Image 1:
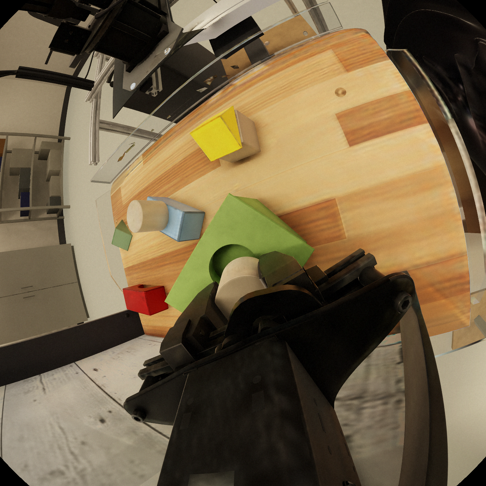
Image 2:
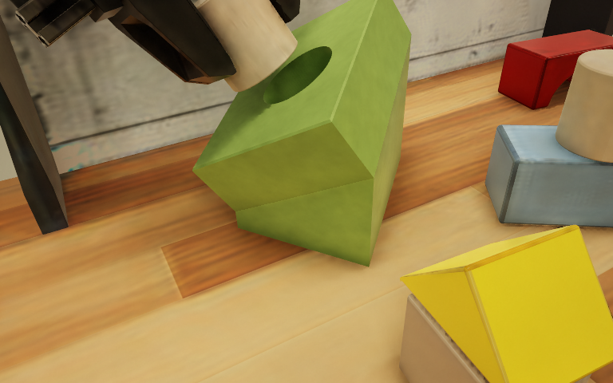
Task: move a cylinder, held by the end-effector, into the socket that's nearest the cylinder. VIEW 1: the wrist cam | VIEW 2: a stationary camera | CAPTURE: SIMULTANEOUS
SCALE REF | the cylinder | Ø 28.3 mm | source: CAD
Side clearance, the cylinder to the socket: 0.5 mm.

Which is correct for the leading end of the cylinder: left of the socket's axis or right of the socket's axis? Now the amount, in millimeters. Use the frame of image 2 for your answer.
left, 6.9 mm
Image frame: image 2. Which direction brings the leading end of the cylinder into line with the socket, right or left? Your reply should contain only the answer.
right
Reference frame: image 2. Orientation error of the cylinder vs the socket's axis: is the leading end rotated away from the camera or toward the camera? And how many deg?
toward, 4°
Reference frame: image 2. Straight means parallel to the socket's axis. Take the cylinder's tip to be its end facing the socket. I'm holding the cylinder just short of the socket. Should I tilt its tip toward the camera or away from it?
Away from the camera.
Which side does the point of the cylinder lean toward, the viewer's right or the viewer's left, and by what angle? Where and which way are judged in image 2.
The viewer's left, 2°
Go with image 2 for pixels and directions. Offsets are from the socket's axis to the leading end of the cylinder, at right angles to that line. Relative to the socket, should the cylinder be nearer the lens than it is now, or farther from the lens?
Nearer
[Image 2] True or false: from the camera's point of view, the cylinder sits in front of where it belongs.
False
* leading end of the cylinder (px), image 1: [246, 280]
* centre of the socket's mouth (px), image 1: [233, 268]
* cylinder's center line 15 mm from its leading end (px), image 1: [246, 292]
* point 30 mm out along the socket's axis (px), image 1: [231, 286]
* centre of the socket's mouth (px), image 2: [296, 74]
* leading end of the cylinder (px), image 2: [265, 66]
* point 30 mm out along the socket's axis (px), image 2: [241, 1]
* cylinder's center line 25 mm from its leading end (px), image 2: [219, 4]
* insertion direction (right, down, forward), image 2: [0.57, 0.63, 0.53]
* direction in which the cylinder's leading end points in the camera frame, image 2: [0.56, 0.68, 0.47]
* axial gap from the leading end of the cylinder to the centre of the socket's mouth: 7.6 mm
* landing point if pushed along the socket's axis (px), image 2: [278, 82]
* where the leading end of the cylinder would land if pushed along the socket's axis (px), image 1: [246, 276]
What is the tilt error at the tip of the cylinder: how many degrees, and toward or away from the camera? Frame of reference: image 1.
4° toward the camera
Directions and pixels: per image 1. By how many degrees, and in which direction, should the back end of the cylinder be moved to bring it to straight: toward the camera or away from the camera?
4°, toward the camera
